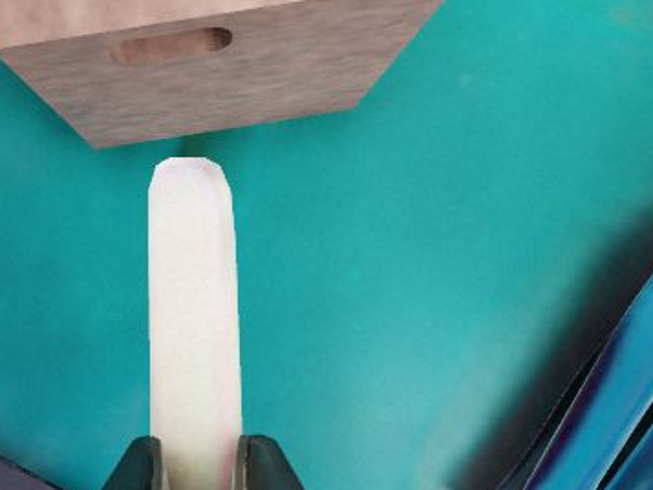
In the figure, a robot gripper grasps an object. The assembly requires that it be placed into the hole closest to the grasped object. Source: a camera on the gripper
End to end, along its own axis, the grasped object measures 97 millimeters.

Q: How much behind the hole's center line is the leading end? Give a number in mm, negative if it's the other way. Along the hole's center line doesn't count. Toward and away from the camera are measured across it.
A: 0.4

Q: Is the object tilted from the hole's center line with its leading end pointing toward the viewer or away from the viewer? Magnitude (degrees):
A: Toward, 1°

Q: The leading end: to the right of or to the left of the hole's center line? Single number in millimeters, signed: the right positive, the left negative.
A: 0.1

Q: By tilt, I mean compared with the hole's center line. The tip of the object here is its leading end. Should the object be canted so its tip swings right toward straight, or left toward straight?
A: Left

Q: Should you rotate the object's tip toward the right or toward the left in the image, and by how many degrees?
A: Toward the left, 8°
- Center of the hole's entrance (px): (170, 46)
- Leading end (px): (188, 158)
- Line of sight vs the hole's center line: 75°

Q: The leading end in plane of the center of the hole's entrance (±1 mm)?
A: No
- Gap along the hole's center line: 13.7 mm
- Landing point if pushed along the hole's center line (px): (171, 47)
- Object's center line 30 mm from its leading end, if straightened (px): (226, 408)
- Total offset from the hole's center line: 0.5 mm
